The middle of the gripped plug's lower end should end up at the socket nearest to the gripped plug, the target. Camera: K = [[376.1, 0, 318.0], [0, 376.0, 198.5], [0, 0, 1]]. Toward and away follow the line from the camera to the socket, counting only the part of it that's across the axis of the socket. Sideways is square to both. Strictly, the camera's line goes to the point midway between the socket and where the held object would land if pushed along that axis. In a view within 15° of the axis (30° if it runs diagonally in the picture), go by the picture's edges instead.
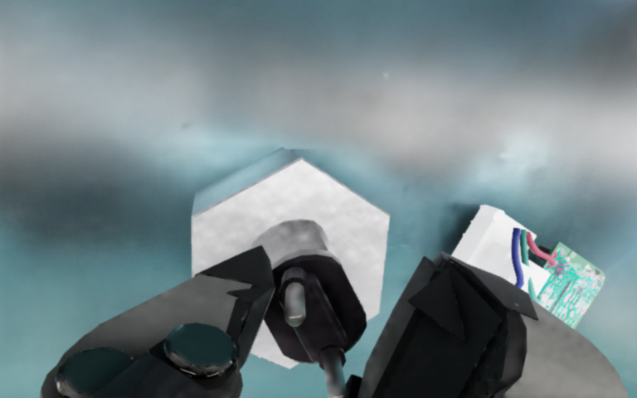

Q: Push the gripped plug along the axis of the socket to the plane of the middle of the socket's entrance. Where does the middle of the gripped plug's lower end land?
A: (295, 270)
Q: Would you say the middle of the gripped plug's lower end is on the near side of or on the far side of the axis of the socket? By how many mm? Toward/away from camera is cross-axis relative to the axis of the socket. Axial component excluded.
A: 0.2 mm to the near side
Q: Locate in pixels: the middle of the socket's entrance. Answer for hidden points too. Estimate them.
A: (295, 270)
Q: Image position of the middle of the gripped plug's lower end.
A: (311, 300)
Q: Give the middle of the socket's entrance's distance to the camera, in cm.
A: 12.1 cm
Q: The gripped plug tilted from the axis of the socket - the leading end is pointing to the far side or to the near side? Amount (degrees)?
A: 9.7 degrees to the far side
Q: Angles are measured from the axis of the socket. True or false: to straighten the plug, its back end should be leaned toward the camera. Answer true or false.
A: false
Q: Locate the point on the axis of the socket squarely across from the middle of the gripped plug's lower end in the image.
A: (311, 301)
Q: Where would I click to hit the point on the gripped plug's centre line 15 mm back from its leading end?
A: (314, 328)
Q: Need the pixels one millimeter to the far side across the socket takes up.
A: 2.9
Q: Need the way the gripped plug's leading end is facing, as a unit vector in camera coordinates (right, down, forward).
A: [-0.06, -0.15, 0.99]
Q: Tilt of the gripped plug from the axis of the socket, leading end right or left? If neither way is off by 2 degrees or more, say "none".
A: right
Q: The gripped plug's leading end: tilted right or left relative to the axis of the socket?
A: right
